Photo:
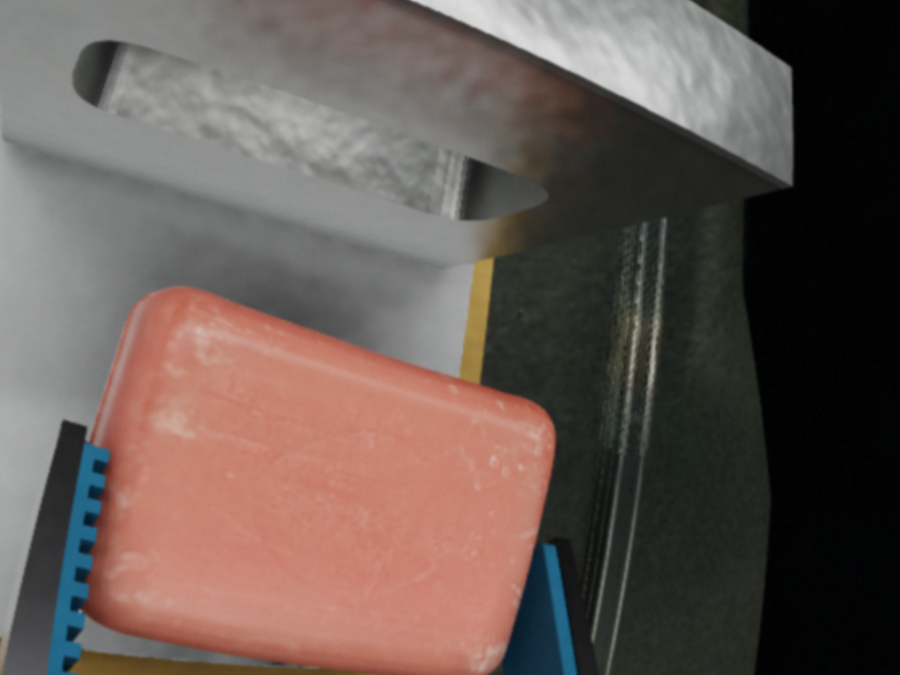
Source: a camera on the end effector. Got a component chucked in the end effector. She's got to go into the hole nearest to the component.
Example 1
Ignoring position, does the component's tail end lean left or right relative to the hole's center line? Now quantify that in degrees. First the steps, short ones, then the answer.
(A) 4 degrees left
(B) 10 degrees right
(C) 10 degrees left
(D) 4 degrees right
Leading end at (359, 349)
50 mm back along its center line: (288, 629)
If it were straight, that would be at (306, 628)
The difference has a component of 18.2 px left
At about 5.88 px/mm, that's 18.2 / 5.88 = 3.1 mm
Its tail end leans asin(3.1 / 50) = 4° that way, so its leading end points right
=> A

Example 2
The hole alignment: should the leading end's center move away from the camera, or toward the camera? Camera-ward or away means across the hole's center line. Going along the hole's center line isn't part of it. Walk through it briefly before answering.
Leading end at (359, 349), hole at (312, 143)
Gap along the axis ≈ 30.7 mm
Pushed straight in, it lands at (391, 183)
Its miss has a component of 22.9 px away from the camera
Scale that way ≈ 1.88 px/mm
Offset = 22.9 / 1.88 = 12.2 mm
=> Toward

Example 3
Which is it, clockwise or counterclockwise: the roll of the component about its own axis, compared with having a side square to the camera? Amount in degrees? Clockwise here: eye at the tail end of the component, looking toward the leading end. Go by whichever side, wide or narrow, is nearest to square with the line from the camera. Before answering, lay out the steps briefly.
Across its leading end, its midline runs from (163, 282) to (521, 401)
Square to the camera, that would run from (163, 297) to (557, 397)
So it's rolled about 24° clockwise
=> Clockwise, 24 degrees

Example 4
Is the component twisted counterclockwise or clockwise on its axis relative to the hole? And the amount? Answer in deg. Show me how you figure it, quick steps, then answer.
Across its leading end, its midline runs from (163, 282) to (521, 401)
Matched to the hole, that would run from (161, 282) to (524, 401)
So it's rolled about 2° clockwise
=> Clockwise, 2 degrees

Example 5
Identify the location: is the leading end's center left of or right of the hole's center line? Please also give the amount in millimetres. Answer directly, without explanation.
Right, 14.9 mm

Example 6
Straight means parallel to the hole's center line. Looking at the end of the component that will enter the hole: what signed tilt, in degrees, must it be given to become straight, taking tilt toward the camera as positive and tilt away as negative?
3°

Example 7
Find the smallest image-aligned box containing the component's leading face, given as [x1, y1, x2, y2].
[162, 279, 541, 401]

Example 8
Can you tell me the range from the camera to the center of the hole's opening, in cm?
12.9 cm

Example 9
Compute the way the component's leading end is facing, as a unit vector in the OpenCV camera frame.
[0.24, -0.93, 0.29]
